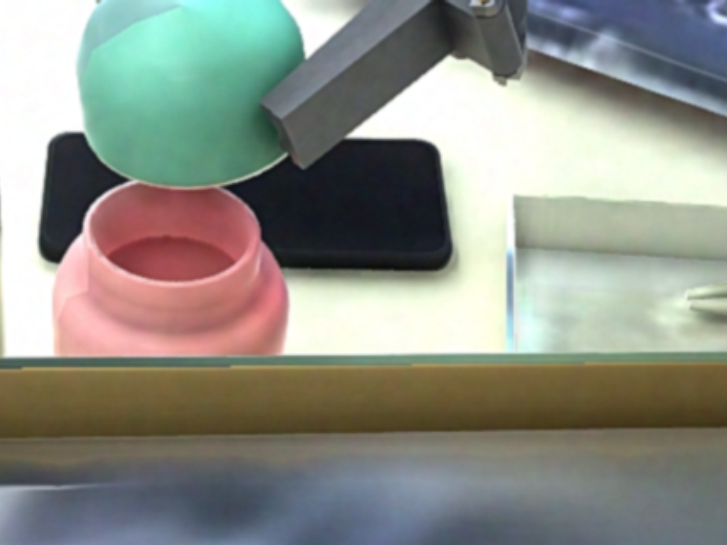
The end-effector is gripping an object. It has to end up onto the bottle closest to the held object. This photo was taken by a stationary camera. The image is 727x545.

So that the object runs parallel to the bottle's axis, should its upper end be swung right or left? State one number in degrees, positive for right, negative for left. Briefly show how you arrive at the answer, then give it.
Bottom at (197, 117)
30 mm back along its center line: (186, 36)
If it were straight, that would be at (199, 34)
The difference has a component of 13.3 px left
At about 3.33 px/mm, that's 13.3 / 3.33 = 4.0 mm
Its upper end leans asin(4.0 / 30) = 8° that way, so its bottom points right
Answer: 8
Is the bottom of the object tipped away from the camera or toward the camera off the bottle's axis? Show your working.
Bottom at (197, 117)
30 mm back along its center line: (186, 36)
If it were straight, that would be at (199, 34)
The difference has a component of 1.8 px toward the camera
At about 1.79 px/mm, that's 1.8 / 1.79 = 1.0 mm
Its upper end leans asin(1.0 / 30) = 2° that way, so its bottom points away from the camera
Answer: Away
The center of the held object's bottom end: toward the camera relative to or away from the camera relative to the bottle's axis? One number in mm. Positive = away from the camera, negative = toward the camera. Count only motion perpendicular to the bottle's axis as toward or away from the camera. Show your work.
Bottom at (197, 117), bottle at (171, 230)
Gap along the axis ≈ 24.5 mm
Pushed straight on, it lands at (195, 181)
Its miss has a component of 49.5 px away from the camera
Scale that way ≈ 1.91 px/mm
Offset = 49.5 / 1.91 = 25.9 mm
Answer: 25.9
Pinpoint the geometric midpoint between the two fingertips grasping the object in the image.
(171, 98)
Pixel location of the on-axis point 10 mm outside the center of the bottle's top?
(171, 204)
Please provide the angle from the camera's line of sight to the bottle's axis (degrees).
53 degrees
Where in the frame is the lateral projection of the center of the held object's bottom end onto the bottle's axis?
(172, 165)
